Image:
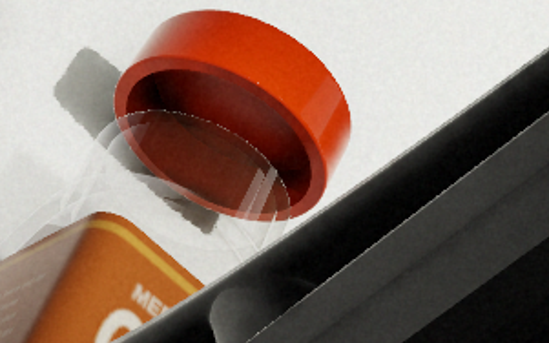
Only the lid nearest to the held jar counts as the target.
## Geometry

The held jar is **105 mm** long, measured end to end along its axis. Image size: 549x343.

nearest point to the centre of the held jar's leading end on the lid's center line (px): (184, 199)
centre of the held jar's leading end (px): (189, 188)
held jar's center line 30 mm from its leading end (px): (128, 315)
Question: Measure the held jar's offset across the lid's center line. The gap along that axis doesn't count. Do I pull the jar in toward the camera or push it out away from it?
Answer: Push it out away from the camera, 4 mm.
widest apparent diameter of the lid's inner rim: 203 px
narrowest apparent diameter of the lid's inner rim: 115 px
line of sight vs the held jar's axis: 52°
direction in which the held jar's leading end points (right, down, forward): [0.38, -0.79, 0.49]
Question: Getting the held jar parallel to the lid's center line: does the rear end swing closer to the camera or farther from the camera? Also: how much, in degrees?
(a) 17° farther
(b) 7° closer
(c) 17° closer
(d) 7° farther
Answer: d
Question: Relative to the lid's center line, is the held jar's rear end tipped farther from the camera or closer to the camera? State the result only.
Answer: closer
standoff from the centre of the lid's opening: 14 mm
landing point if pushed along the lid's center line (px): (222, 133)
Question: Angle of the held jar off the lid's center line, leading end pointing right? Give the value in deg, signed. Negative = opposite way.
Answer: -4
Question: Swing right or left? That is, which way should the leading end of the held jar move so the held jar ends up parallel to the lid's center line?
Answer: right
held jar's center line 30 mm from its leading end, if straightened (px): (112, 317)
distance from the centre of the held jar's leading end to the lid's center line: 4 mm
